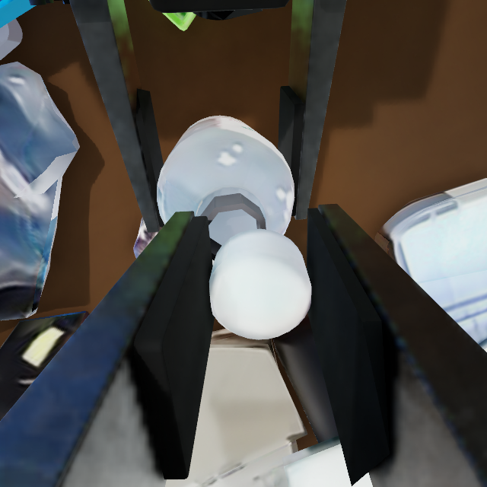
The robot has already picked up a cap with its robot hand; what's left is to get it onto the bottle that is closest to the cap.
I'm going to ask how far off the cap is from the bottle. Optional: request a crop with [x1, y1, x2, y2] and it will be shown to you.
[160, 150, 340, 330]
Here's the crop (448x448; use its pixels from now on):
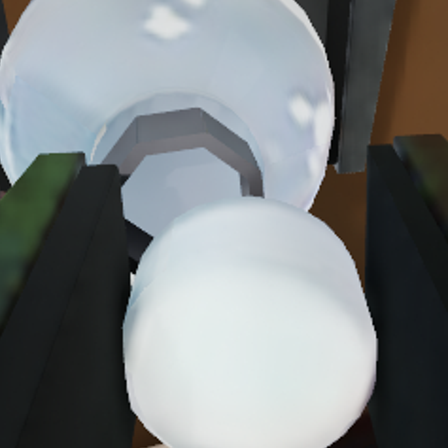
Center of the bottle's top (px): (184, 216)
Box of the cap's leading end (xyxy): [132, 197, 360, 399]
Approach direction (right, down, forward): [-0.10, -0.40, 0.91]
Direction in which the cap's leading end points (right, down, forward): [0.03, -0.39, 0.92]
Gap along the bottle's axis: 5.1 mm
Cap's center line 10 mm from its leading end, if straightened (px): (262, 358)
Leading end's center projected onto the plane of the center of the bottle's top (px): (239, 279)

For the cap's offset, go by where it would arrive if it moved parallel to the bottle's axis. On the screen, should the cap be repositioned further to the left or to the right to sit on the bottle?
It should be repositioned further to the left.

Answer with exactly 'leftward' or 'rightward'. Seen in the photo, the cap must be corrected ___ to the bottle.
leftward

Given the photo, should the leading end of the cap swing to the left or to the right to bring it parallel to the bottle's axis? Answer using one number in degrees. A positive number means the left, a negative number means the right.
+7

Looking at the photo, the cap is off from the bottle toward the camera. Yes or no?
No

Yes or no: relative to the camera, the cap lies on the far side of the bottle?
Yes
